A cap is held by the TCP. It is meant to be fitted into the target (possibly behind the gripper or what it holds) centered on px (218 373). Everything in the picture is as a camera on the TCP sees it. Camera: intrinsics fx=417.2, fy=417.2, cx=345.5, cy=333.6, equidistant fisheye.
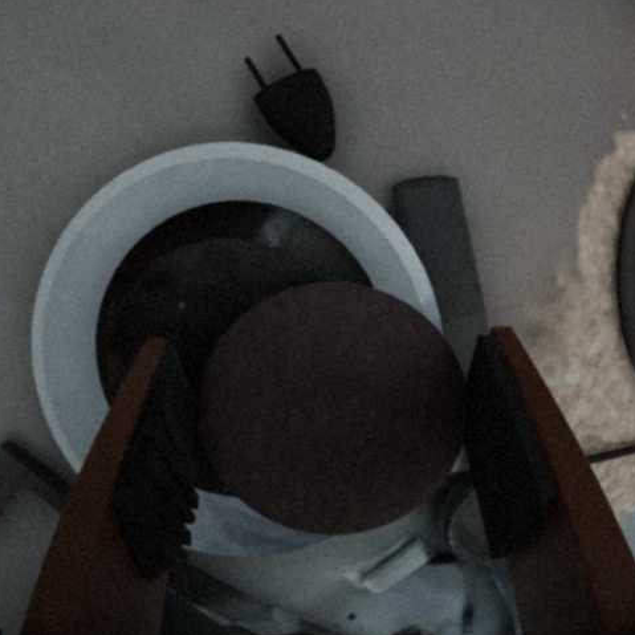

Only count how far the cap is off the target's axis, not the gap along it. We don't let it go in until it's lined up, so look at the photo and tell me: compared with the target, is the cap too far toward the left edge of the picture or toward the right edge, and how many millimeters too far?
Toward the right edge, 28.1 mm

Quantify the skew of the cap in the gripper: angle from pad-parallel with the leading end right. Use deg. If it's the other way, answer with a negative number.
0

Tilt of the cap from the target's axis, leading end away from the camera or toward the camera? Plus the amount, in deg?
Toward, 1°

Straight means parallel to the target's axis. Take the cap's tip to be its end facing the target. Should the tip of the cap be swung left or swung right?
It should be swung left.

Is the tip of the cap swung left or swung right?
It's swung right.

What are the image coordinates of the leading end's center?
(333, 416)

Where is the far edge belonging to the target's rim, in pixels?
(187, 538)

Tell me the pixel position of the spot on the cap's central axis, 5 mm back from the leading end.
(333, 425)

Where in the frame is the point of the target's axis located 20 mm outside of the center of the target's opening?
(198, 398)

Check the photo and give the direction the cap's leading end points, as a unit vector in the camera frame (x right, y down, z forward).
[-0.03, -0.17, 0.99]

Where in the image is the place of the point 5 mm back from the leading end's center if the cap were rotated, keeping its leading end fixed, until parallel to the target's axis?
(334, 425)

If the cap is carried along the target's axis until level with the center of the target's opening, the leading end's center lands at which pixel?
(330, 398)

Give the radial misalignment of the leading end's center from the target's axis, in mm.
28.1 mm
